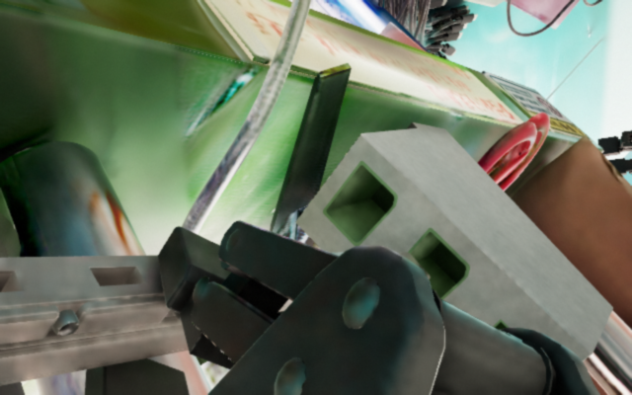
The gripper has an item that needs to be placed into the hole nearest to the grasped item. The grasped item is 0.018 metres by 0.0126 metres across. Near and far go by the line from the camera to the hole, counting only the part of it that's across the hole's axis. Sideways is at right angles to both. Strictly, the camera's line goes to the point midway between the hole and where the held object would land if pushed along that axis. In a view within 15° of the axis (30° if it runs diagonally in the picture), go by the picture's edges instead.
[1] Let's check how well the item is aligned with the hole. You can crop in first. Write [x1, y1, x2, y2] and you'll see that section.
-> [340, 190, 510, 360]
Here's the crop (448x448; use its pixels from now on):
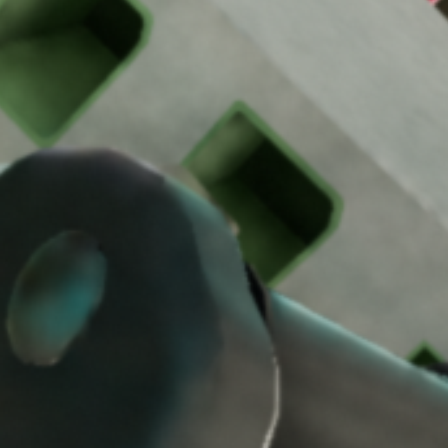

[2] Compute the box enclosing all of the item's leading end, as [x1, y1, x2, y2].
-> [94, 159, 246, 326]

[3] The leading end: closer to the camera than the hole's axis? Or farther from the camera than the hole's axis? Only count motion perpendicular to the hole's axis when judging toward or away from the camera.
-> Farther

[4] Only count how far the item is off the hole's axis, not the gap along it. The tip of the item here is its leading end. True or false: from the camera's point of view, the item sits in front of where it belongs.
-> False

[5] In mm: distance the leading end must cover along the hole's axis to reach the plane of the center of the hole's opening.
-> 8.6 mm

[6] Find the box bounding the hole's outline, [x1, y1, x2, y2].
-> [129, 108, 343, 331]

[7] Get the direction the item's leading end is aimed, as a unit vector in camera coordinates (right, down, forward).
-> [0.56, 0.06, 0.83]

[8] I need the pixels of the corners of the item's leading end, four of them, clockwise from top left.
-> [182, 159], [246, 229], [153, 326], [94, 256]

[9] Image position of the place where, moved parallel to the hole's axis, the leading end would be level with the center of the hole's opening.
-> [195, 227]

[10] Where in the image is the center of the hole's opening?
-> [232, 221]

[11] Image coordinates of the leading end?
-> [168, 243]

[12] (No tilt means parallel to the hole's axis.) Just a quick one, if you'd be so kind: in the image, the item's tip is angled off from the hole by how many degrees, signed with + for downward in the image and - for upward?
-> +10.5°
